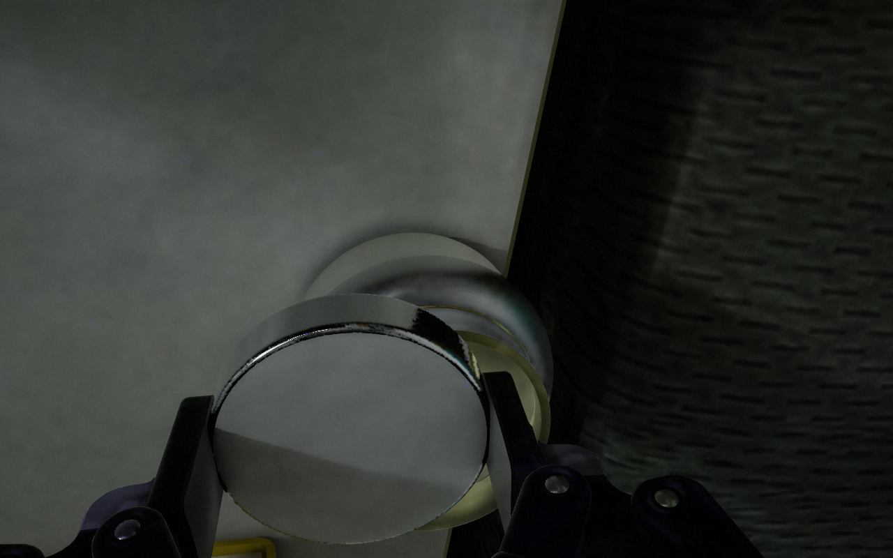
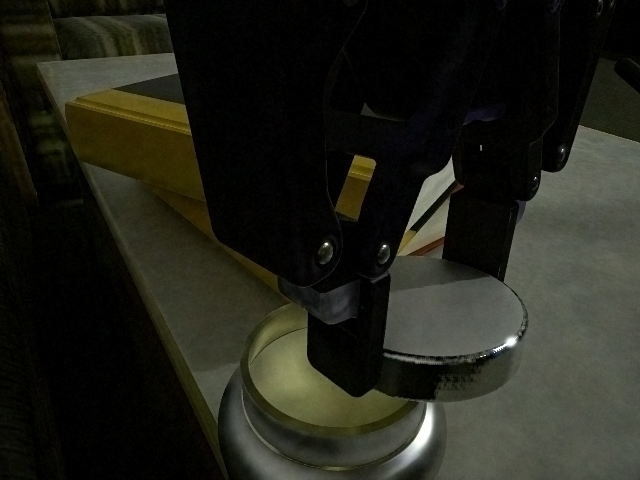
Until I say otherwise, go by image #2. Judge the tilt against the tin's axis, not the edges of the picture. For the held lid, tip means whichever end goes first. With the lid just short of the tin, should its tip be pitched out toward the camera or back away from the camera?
Back away from the camera
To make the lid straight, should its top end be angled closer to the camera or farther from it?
It should be angled closer to the camera.
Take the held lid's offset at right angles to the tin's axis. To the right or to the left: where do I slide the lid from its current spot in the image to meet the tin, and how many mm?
To the left, 25.4 mm
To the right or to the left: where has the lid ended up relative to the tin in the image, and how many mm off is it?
To the right, 25.4 mm
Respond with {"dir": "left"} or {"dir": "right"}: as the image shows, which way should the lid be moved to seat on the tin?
{"dir": "left"}
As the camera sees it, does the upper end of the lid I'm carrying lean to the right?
No
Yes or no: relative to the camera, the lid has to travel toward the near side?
Yes
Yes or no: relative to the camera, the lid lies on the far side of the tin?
Yes
